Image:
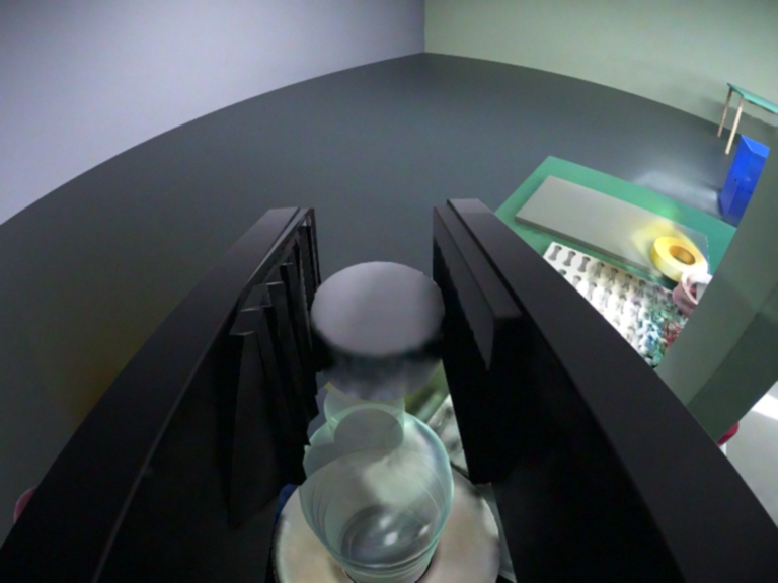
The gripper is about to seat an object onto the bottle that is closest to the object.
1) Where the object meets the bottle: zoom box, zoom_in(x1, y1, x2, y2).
zoom_in(250, 290, 520, 560)
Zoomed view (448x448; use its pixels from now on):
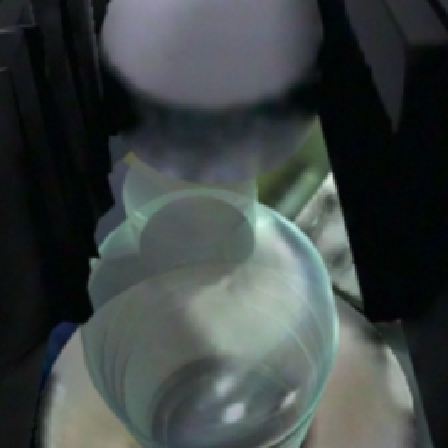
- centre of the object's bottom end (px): (215, 101)
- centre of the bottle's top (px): (189, 188)
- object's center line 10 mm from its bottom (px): (212, 44)
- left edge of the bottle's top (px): (121, 193)
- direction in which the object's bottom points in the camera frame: [0.01, 0.73, 0.68]
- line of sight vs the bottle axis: 33°
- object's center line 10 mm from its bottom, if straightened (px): (211, 43)
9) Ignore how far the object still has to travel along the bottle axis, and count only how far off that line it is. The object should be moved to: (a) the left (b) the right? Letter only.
a
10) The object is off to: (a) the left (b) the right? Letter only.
b
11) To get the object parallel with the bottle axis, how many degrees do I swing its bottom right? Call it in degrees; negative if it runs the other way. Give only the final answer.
0
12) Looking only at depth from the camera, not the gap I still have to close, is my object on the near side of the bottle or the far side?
It's on the near side.
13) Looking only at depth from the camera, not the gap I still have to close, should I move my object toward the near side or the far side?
Toward the far side.
